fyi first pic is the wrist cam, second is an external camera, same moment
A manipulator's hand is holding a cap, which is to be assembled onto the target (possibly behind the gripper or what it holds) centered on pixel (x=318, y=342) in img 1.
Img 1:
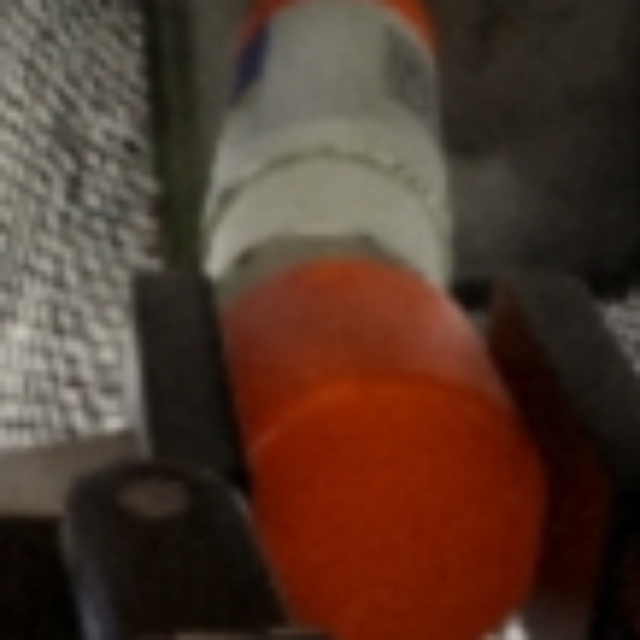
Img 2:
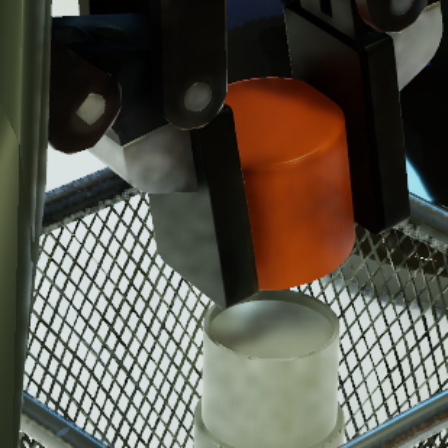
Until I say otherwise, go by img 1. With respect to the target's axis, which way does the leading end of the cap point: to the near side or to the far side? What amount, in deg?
2.0° to the far side
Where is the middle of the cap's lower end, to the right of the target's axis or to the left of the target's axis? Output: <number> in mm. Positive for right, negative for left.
1.6
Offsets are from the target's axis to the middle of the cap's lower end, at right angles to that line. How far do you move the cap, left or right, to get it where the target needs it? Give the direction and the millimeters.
1.6 mm left
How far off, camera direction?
2.4 mm too close to the camera.
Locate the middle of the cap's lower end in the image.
[333, 404]
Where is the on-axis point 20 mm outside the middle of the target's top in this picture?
[313, 435]
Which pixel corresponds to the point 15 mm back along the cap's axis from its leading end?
[359, 479]
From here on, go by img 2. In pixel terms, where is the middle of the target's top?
[271, 323]
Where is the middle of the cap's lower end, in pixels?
[275, 240]
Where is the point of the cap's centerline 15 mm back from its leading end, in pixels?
[267, 170]
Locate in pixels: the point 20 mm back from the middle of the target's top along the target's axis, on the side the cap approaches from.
[274, 225]
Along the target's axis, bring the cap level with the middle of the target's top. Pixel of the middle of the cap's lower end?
[272, 332]
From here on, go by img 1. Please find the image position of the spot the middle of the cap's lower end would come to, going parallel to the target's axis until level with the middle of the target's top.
[336, 319]
